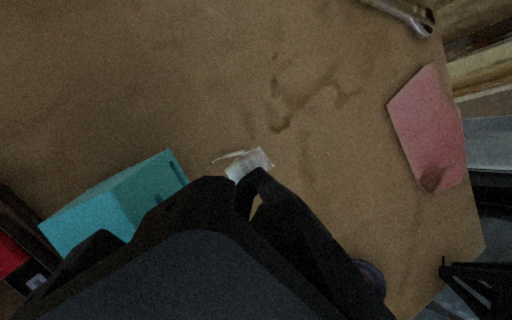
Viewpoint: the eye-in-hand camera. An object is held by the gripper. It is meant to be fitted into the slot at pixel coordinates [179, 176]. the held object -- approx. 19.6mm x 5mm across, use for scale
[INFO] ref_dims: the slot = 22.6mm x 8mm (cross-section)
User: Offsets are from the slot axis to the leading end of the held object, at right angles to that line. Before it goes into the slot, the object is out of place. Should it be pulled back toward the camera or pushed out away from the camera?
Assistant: Pushed out
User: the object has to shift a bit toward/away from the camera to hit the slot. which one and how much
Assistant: away, 9.3 mm
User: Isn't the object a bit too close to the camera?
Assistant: Yes
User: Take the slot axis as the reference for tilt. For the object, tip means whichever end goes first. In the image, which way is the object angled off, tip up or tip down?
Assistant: Tip down
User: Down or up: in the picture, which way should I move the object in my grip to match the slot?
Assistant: up
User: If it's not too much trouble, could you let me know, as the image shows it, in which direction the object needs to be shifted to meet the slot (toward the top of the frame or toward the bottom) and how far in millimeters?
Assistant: Toward the top of the frame, 15.3 mm
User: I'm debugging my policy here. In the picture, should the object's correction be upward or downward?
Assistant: Upward
